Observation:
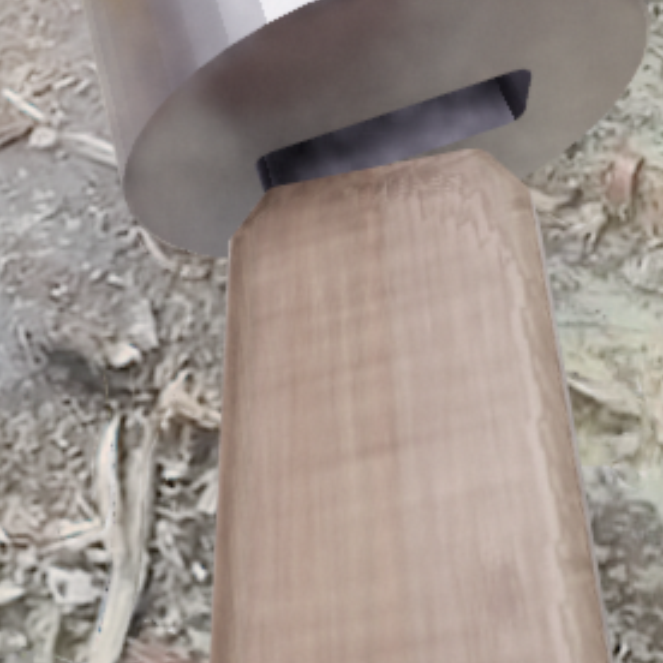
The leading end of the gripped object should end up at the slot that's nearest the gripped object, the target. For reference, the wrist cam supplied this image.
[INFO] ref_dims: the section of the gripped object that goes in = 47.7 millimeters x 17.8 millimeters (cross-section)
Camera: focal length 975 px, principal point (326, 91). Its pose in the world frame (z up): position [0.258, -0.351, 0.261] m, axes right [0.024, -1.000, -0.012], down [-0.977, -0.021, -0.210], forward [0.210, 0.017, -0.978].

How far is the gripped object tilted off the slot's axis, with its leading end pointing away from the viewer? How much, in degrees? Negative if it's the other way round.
10.1

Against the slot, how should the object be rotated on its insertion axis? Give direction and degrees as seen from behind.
Clockwise 10.9°

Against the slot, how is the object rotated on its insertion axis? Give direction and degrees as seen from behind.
Anticlockwise 10.9°

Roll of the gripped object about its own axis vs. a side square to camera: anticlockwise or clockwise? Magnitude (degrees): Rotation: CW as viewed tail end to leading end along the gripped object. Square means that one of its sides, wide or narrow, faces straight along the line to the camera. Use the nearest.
anticlockwise, 14.8°

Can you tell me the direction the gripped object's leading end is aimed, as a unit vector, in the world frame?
[0.90, 0.04, -0.43]

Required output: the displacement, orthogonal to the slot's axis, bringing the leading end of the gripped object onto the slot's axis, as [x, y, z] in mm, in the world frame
[-0.1, -6.7, -7.3]

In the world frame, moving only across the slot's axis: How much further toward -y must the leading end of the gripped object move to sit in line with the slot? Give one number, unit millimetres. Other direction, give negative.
6.7

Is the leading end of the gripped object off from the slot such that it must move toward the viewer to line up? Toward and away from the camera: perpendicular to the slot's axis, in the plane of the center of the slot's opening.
no

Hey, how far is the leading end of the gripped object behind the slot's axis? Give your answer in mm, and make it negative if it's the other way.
-8.2

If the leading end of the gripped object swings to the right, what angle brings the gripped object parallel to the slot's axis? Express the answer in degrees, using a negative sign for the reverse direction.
-14.1

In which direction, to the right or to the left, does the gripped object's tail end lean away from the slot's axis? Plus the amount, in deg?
left, 14.1°
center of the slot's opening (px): (395, 137)
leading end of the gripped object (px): (380, 190)
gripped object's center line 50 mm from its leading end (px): (400, 521)
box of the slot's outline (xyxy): [249, 64, 532, 204]
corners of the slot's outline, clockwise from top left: (249, 158), (532, 64), (525, 118), (269, 204)
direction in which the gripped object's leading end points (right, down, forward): [-0.02, -0.79, 0.61]
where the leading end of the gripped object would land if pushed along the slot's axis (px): (357, 128)
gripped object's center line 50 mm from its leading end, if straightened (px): (498, 512)
